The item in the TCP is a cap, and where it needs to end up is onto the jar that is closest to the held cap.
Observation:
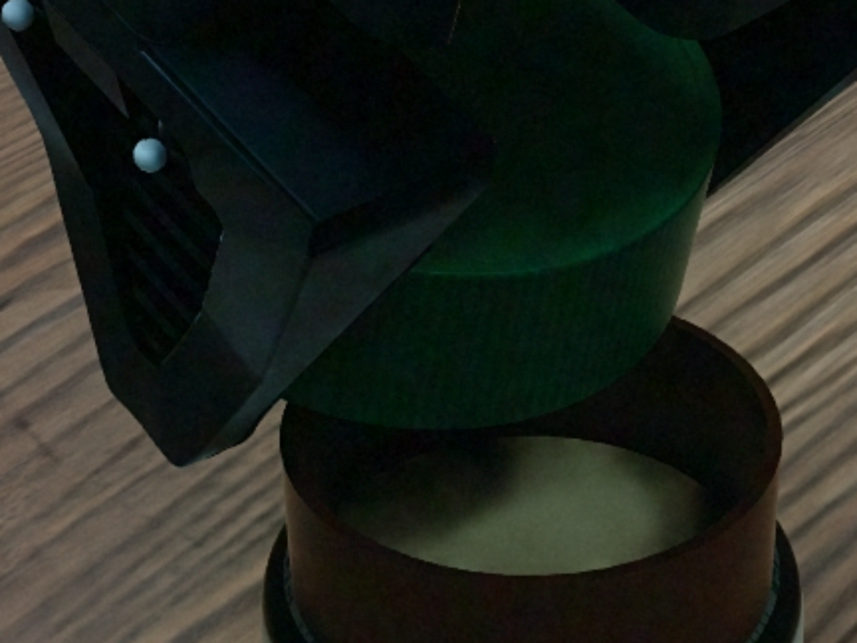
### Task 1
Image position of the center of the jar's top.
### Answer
(530, 424)
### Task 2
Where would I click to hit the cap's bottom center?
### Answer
(404, 219)
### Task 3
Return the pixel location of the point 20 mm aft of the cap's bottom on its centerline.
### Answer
(425, 88)
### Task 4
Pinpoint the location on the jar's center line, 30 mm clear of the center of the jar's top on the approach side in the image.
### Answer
(529, 202)
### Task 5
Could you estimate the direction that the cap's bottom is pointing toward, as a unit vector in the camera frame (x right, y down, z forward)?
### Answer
[-0.14, 0.67, 0.73]
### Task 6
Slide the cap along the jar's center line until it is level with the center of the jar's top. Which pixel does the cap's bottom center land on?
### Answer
(409, 346)
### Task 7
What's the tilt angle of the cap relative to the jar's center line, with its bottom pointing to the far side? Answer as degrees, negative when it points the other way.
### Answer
11
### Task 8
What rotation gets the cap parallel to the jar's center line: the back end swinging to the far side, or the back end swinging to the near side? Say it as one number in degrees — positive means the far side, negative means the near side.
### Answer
11
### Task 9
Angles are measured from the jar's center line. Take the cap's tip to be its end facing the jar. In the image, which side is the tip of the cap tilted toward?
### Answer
Left
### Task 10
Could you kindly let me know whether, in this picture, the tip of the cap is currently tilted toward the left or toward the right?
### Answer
The tip is tilted toward the left.
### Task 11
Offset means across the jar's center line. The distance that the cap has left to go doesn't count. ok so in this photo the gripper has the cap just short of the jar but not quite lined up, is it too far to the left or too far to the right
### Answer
too far to the left
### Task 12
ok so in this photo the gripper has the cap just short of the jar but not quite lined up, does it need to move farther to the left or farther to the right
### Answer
farther to the right
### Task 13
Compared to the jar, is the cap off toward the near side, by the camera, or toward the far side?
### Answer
Toward the far side, 17.2 mm.
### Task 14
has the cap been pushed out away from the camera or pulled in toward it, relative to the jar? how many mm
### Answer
pushed out away from the camera, 17.2 mm
